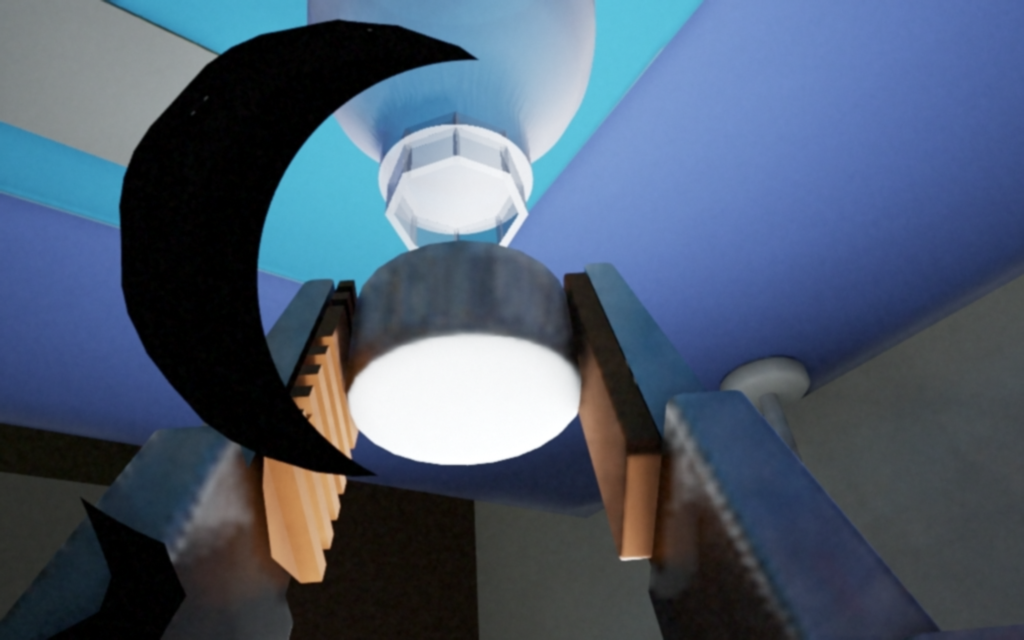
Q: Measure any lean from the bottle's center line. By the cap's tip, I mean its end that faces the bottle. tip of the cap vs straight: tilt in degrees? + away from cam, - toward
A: +3°
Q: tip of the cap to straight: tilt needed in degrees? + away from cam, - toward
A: -3°
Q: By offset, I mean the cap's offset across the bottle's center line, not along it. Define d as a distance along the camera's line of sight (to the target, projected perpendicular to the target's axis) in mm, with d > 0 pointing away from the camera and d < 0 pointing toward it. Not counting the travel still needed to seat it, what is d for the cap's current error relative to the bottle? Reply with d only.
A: -5.2
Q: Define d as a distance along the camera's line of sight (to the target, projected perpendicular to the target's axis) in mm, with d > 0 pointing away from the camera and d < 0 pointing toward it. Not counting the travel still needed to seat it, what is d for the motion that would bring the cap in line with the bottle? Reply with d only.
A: 5.2
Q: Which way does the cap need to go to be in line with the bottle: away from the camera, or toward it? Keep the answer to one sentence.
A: It needs to go away from the camera.
